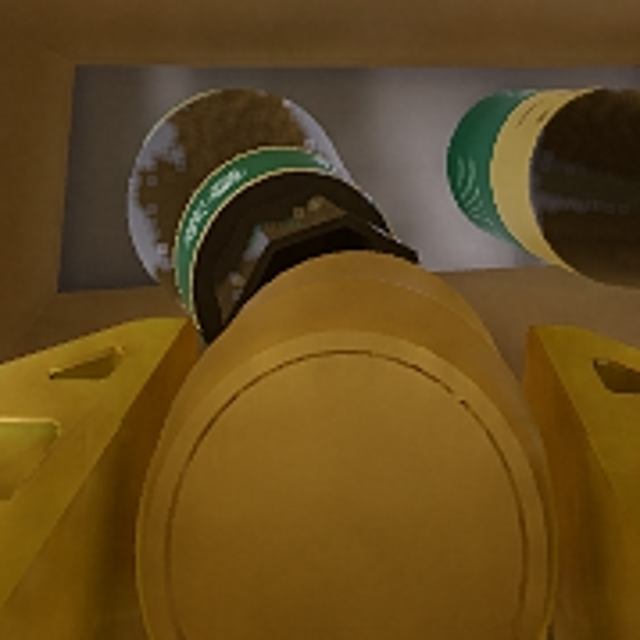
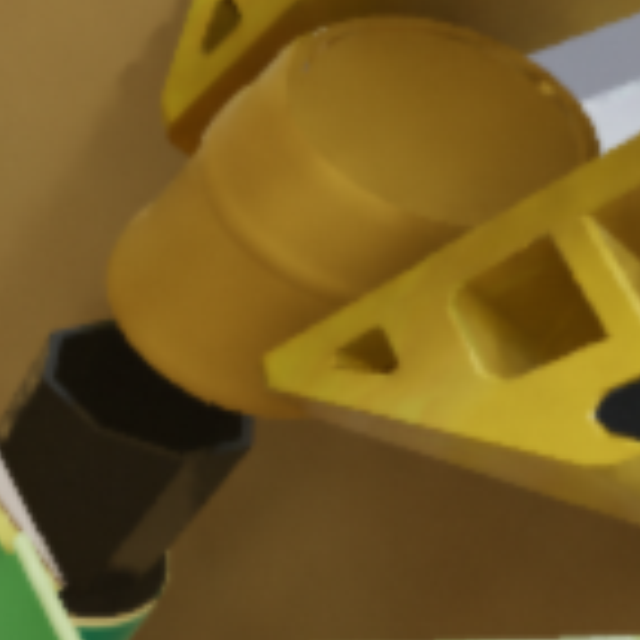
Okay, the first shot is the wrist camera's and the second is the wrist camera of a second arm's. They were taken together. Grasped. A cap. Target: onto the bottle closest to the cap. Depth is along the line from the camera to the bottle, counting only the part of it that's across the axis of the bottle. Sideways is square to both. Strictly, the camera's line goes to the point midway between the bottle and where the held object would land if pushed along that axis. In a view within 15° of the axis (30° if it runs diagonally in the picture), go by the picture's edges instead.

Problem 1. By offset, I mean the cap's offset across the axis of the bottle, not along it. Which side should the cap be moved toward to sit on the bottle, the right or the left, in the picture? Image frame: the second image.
left

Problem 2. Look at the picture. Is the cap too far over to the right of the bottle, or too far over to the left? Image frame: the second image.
right

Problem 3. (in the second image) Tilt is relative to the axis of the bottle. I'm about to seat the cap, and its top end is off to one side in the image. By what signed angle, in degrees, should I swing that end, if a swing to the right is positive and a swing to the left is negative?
-8°

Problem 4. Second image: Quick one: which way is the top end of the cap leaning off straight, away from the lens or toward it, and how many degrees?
Toward the lens, 12°

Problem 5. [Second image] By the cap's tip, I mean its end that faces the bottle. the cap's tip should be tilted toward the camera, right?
yes
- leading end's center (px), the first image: [357, 410]
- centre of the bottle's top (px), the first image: [334, 329]
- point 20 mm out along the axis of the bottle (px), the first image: [371, 377]
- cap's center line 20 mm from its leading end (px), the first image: [351, 478]
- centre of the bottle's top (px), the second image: [149, 385]
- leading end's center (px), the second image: [243, 305]
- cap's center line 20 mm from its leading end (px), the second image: [349, 203]
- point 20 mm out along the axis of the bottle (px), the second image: [227, 271]
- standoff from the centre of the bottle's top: 0.0147 m
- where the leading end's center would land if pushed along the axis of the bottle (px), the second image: [185, 387]
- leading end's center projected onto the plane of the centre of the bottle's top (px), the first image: [332, 370]

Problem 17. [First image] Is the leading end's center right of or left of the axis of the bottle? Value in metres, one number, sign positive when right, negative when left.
-0.0003

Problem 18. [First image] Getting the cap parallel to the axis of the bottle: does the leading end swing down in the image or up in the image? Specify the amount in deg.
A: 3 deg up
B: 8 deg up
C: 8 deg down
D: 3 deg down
A

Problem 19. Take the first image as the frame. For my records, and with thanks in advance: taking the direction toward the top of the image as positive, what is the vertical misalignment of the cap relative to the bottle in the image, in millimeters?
-4.9 mm
